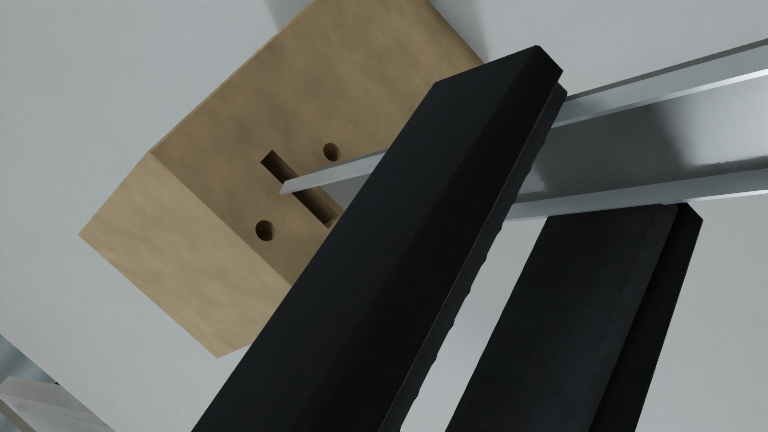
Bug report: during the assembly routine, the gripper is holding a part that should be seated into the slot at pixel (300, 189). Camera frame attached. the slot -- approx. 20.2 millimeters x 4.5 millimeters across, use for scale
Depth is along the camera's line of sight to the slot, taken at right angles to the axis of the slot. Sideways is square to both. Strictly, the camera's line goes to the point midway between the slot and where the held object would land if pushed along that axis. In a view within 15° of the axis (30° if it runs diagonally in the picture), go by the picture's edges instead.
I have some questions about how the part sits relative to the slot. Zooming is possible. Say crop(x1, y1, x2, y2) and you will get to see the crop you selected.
crop(210, 90, 410, 290)
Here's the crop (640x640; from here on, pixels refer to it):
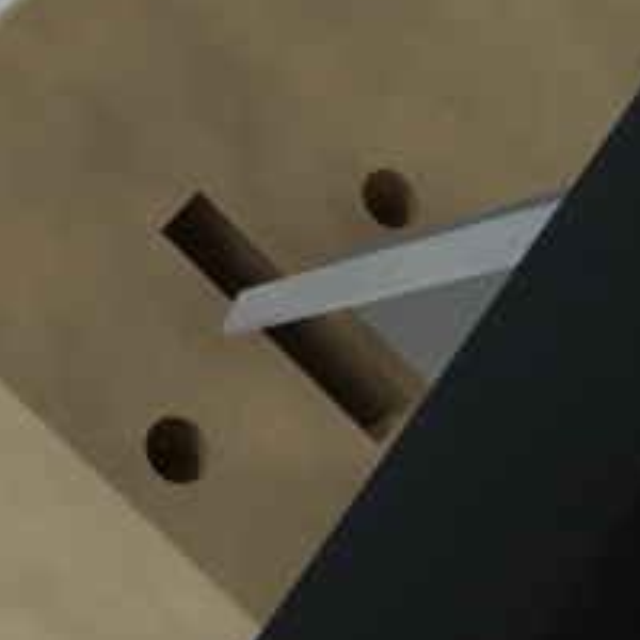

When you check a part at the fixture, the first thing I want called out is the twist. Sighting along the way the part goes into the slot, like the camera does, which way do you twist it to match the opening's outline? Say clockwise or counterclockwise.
clockwise

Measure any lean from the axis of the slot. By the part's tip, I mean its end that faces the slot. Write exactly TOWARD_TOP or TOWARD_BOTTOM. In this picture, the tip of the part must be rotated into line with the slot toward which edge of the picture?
TOWARD_BOTTOM

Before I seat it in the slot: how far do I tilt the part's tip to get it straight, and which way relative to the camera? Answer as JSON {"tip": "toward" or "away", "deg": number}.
{"tip": "toward", "deg": 10}

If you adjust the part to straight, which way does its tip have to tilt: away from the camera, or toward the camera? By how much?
Toward the camera, 10 degrees

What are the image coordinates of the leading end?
[355, 381]

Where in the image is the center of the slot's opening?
[289, 318]

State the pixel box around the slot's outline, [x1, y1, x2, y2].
[160, 190, 412, 445]

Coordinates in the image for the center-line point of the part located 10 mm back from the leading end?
[432, 366]

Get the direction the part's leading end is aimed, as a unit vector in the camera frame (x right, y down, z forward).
[-0.54, 0.08, 0.84]

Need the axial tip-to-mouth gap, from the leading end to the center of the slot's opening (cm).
0.5

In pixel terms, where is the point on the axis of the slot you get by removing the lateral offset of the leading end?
[327, 290]

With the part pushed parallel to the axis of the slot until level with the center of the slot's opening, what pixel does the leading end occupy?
[316, 406]
